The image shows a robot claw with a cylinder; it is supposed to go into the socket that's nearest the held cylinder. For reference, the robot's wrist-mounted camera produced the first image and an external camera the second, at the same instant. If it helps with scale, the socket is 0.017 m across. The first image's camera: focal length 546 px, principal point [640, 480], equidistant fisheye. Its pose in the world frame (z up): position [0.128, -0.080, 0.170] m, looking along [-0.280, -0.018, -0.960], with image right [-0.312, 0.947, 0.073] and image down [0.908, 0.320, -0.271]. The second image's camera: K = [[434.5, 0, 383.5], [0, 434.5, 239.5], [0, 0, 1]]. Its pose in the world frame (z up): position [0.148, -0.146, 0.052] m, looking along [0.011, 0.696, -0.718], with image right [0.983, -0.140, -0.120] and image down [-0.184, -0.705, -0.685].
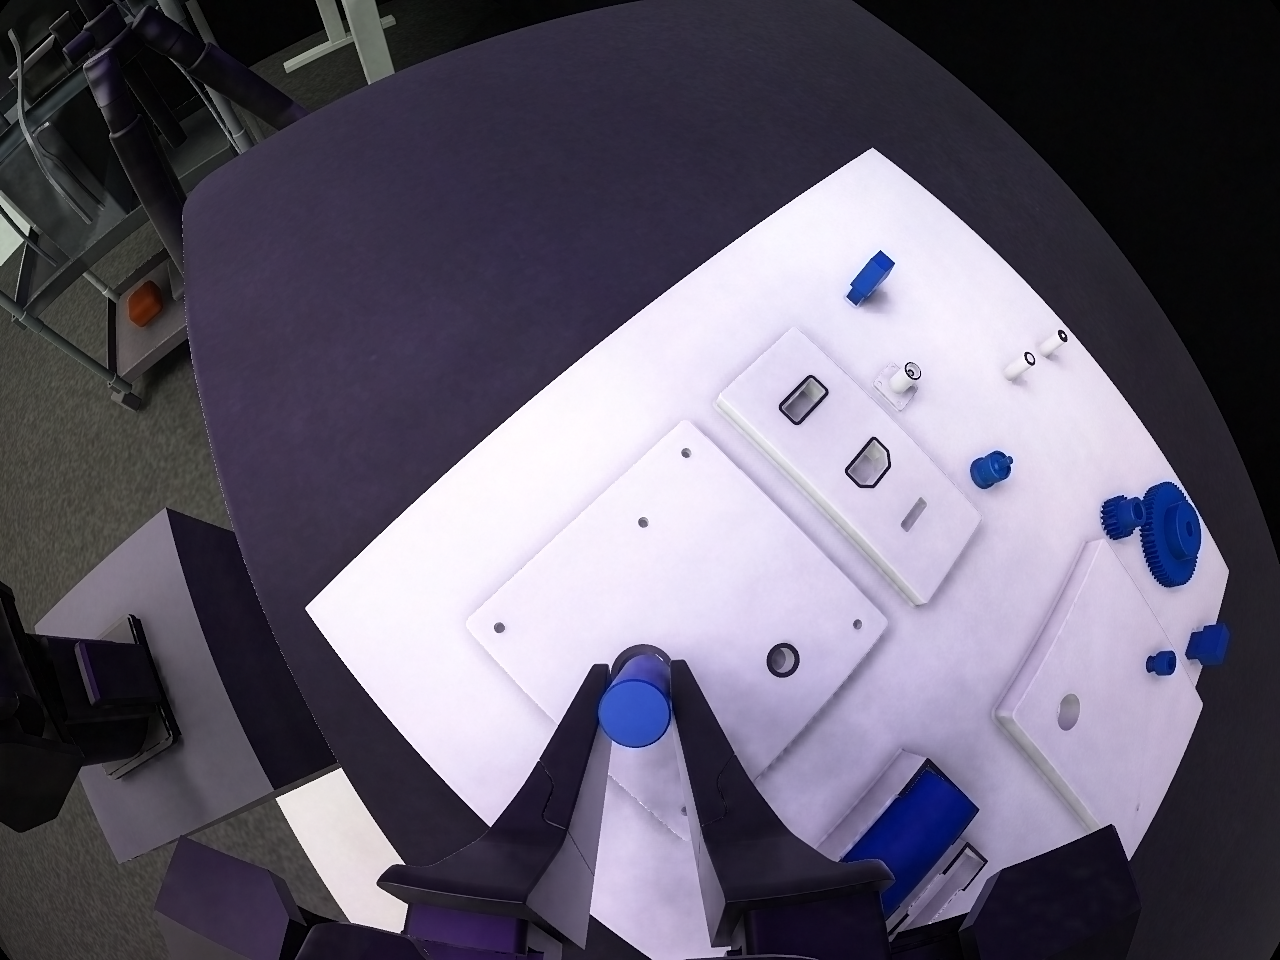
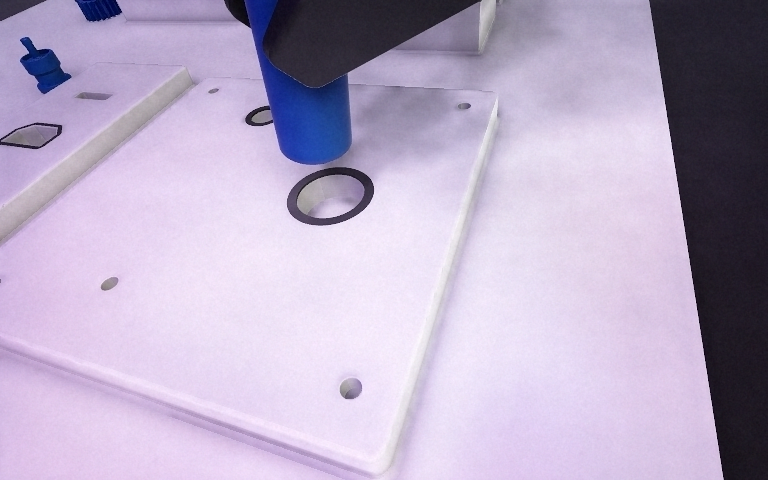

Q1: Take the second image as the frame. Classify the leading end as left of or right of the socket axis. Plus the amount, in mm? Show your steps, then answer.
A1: Leading end at [316, 141], socket at [330, 194]
Gap along the axis ≈ 15.5 mm
Pushed straight in, it lands at [330, 194]
Its miss has a component of 0.0 px right
Scale that way ≈ 4.05 px/mm
Offset = 0.0 / 4.05 = 0.0 mm
Final answer: 0.0 mm
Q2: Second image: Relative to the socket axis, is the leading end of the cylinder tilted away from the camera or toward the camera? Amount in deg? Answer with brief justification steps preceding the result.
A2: If it were straight, the cylinder would be seen about 58° from end-on
It's seen about 52° from end-on
Its tail end leans 58 - 52 = 6° toward the camera, so its leading end points away from the camera
Final answer: away, 6°
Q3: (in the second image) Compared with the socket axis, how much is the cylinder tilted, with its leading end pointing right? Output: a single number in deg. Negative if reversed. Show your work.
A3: Leading end at [316, 141]
10 mm back along its center line: [310, 102]
If it were straight, that would be at [304, 100]
The difference has a component of 4.6 px right
At about 4.9 px/mm, that's 4.6 / 4.9 = 0.9 mm
Its tail end leans asin(0.9 / 10) = 5° that way, so its leading end points left
Final answer: -5
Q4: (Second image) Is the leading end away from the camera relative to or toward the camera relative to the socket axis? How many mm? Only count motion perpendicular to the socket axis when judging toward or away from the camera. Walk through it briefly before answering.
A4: Leading end at [316, 141], socket at [330, 194]
Gap along the axis ≈ 15.5 mm
Pushed straight in, it lands at [330, 194]
Its miss has a component of 0.7 px toward the camera
Scale that way ≈ 2.54 px/mm
Offset = 0.7 / 2.54 = 0.3 mm
Final answer: toward, 0.3 mm
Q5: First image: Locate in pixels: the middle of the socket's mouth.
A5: [643, 676]
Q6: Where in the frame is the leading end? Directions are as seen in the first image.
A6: [646, 680]
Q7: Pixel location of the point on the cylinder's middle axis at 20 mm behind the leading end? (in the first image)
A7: [642, 691]
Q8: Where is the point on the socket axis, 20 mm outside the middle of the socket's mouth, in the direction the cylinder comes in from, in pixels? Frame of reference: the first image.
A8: [648, 681]
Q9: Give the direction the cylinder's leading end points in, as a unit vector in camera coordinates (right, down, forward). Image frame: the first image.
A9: [0.06, 0.21, 0.98]
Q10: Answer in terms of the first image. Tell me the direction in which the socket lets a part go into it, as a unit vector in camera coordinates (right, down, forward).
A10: [-0.07, 0.27, 0.96]
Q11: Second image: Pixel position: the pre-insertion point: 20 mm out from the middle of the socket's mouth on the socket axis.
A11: [310, 123]
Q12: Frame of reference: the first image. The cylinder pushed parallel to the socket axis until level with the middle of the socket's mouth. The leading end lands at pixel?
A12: [642, 676]
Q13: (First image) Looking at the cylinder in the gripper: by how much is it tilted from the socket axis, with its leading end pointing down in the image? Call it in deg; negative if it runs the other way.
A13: -4
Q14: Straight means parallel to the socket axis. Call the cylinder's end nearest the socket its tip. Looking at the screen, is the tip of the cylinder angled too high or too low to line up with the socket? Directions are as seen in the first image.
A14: Too high
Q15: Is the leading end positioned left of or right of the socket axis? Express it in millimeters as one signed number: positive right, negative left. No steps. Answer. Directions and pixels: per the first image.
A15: -0.3
